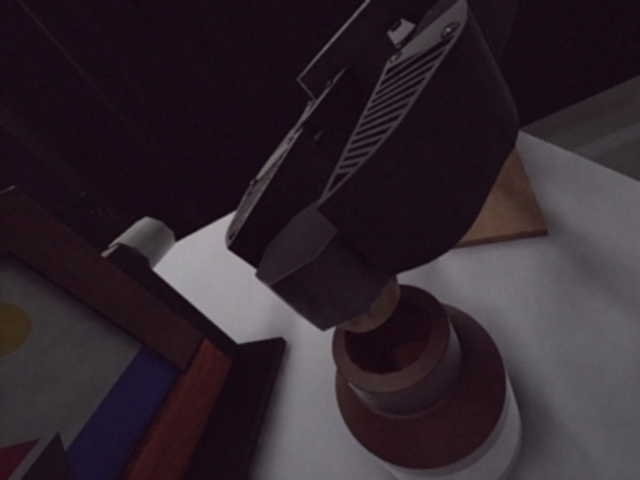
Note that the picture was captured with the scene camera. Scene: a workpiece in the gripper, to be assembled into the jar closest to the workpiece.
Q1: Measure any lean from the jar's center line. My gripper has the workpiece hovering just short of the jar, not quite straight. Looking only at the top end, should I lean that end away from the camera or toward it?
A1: Toward the camera.
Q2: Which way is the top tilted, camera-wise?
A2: Away from the camera.
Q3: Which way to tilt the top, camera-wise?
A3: Toward the camera.
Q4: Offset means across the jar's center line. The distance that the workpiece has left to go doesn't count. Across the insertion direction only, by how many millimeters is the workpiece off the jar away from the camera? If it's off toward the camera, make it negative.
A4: +4 mm
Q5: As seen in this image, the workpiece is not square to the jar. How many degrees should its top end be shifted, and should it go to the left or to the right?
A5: 9 degrees, to the right
